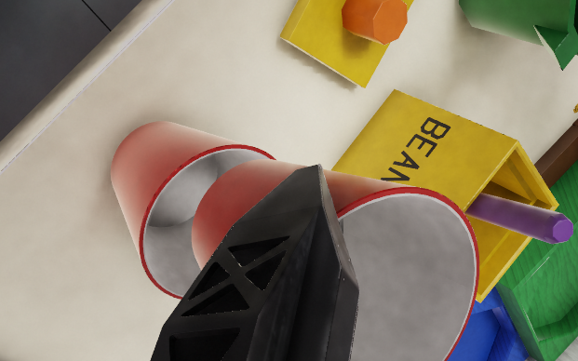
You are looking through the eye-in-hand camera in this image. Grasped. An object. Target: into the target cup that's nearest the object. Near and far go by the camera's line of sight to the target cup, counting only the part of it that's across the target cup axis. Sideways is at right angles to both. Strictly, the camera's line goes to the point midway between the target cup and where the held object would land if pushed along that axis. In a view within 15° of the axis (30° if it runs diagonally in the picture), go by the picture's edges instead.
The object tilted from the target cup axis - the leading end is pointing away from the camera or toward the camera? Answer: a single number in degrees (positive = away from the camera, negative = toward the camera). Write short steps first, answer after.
Leading end at [254, 224]
50 mm back along its center line: [376, 319]
If it were straight, that would be at [384, 335]
The difference has a component of 15.3 px toward the camera
At about 2.9 px/mm, that's 15.3 / 2.9 = 5.3 mm
Its tail end leans asin(5.3 / 50) = 6° that way, so its leading end points away from the camera
=> +6
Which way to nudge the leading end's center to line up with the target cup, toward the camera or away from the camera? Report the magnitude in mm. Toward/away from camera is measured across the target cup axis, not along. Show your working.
Leading end at [254, 224], target cup at [221, 227]
Gap along the axis ≈ 29.6 mm
Pushed straight in, it lands at [201, 179]
Its miss has a component of 46.2 px toward the camera
Scale that way ≈ 2.6 px/mm
Offset = 46.2 / 2.6 = 17.8 mm
=> Away, 17.8 mm
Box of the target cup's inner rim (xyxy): [144, 150, 288, 296]
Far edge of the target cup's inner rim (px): [264, 264]
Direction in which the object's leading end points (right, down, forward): [-0.46, -0.35, 0.81]
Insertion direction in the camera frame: [-0.51, -0.43, 0.75]
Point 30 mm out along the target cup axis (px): [273, 275]
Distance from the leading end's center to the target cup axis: 18.9 mm
